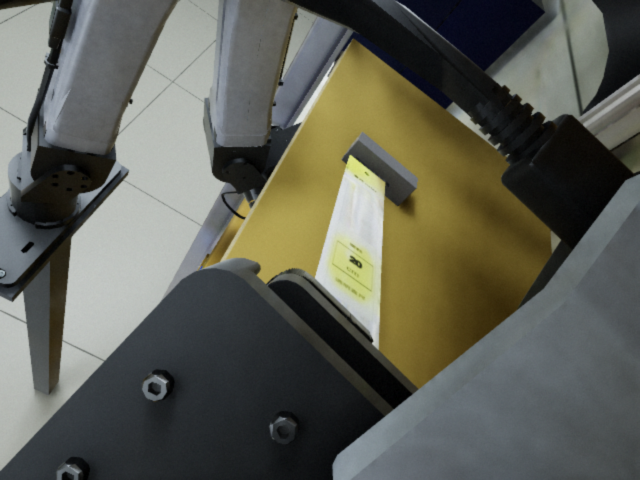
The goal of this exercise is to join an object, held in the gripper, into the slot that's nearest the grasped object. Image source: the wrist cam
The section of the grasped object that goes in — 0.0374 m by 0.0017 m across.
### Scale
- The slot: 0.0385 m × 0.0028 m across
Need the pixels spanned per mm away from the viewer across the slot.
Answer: 1.1

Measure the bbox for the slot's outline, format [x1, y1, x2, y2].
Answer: [354, 156, 390, 187]

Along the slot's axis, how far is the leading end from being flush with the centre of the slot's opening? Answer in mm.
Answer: 13 mm

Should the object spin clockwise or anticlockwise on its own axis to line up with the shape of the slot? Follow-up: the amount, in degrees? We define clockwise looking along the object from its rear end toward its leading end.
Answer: 0°

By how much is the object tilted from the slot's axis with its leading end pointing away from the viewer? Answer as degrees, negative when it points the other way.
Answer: 2

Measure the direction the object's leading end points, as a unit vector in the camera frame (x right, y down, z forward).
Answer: [0.15, -0.48, 0.86]

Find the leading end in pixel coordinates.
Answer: (367, 169)

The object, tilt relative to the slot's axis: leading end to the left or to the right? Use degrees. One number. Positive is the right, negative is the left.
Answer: -5

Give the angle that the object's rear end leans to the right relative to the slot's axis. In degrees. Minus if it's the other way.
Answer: 5

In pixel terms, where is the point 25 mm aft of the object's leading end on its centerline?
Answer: (366, 180)

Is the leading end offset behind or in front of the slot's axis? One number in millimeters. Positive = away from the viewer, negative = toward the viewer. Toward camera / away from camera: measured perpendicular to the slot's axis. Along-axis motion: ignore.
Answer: -6

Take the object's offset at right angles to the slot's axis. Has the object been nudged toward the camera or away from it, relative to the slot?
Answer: Toward it

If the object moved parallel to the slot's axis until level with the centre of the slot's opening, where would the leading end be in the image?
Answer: (369, 163)

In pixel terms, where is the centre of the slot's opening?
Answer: (372, 171)

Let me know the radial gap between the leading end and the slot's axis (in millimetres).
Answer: 7
